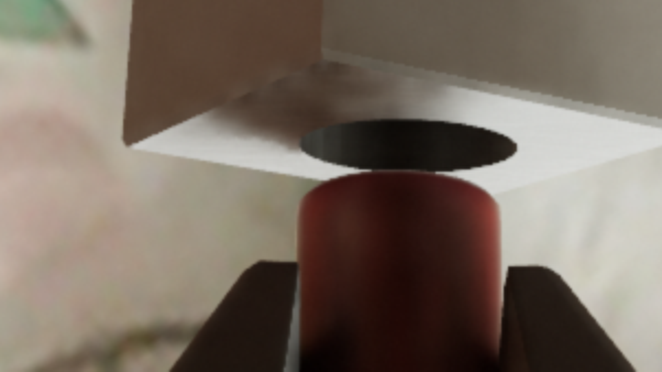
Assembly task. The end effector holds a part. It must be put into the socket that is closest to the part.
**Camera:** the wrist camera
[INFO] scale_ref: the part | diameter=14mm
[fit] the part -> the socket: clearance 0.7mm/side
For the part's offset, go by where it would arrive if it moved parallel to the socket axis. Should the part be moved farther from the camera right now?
Yes
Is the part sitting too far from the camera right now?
No
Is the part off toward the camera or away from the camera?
toward the camera
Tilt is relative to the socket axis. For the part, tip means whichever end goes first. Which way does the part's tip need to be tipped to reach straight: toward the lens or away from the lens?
Toward the lens, by 6°.
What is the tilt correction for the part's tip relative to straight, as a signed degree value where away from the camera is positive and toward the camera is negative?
-6°
